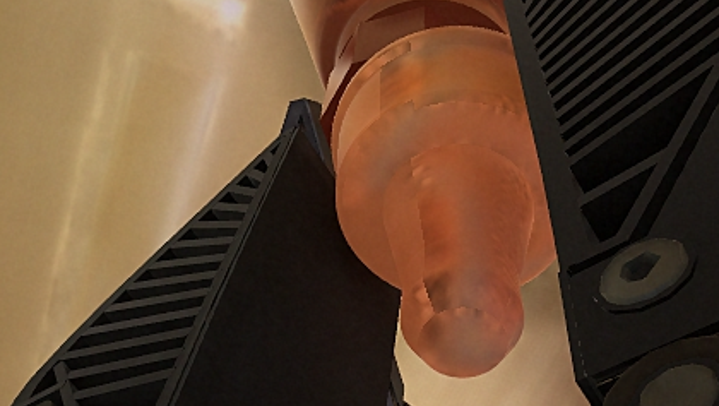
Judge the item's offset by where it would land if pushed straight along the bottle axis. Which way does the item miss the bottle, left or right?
right
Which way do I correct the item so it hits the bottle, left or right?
left
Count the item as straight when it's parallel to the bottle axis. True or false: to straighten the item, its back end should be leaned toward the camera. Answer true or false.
false
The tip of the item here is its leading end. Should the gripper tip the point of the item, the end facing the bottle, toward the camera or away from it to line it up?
Toward the camera
